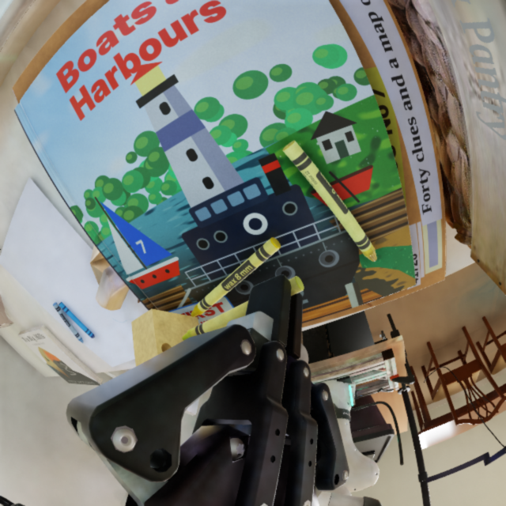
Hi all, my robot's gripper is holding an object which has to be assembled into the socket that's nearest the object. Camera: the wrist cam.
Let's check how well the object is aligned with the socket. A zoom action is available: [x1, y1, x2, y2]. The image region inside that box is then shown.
[130, 300, 230, 400]
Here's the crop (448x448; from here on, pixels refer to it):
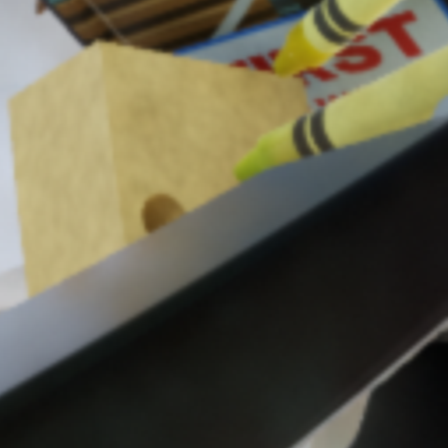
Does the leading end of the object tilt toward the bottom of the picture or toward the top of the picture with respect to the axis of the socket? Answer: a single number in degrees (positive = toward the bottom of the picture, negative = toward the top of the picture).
-1
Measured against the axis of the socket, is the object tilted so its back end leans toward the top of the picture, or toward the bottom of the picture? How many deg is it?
1° down
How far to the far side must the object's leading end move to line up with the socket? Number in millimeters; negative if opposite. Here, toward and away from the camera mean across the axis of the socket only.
-12
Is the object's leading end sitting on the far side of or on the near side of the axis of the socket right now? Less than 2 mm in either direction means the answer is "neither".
far side
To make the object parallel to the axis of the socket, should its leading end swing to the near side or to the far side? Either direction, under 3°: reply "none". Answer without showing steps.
none
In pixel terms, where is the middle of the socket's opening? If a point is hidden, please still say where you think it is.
[165, 221]
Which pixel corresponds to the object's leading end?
[238, 174]
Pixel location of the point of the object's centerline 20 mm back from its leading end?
[325, 136]
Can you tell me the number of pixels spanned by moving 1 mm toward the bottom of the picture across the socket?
6.7
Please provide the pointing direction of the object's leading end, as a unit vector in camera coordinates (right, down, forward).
[-0.78, 0.48, 0.41]
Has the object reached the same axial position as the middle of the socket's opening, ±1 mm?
no
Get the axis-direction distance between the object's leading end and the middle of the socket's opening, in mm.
7
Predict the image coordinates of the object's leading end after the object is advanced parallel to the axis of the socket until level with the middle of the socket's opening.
[211, 187]
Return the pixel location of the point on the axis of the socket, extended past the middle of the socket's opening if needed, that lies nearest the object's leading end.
[193, 209]
